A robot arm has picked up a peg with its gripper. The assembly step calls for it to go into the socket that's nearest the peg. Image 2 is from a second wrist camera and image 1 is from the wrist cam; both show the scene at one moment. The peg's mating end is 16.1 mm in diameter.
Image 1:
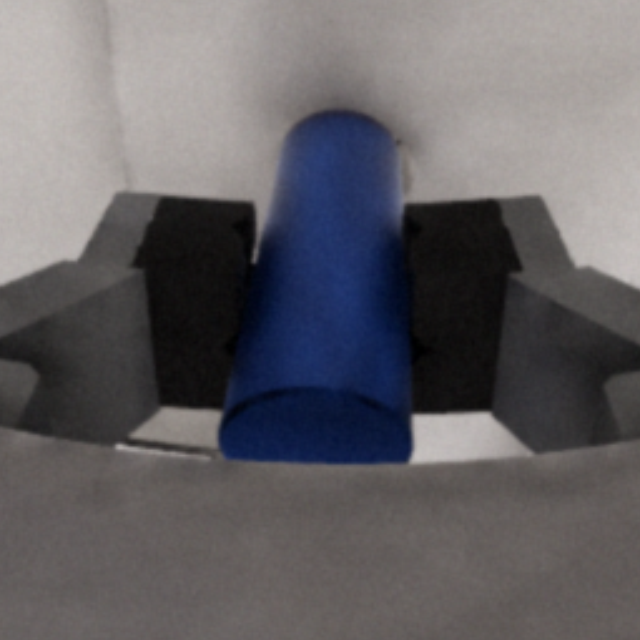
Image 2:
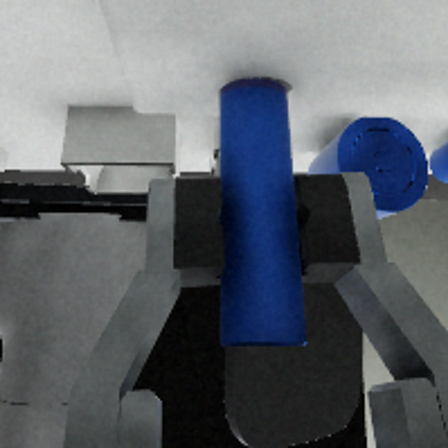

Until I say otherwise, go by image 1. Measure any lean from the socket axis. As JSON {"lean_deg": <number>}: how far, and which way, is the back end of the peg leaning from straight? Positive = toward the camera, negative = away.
{"lean_deg": 5.2}
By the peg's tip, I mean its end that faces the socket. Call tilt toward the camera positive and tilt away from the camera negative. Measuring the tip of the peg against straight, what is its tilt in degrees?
-5.2°
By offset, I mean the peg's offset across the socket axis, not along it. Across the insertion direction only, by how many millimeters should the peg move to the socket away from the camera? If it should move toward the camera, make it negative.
+3.4 mm
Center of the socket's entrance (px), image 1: (351, 173)
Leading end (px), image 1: (339, 159)
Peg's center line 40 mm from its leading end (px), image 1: (323, 370)
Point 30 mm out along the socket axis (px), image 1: (343, 333)
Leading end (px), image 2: (252, 90)
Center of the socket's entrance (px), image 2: (257, 89)
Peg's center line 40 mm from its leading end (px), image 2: (262, 284)
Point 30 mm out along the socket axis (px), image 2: (262, 224)
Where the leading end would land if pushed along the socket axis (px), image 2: (252, 84)
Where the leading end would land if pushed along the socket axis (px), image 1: (340, 153)
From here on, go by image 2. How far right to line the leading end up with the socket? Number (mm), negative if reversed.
1.1
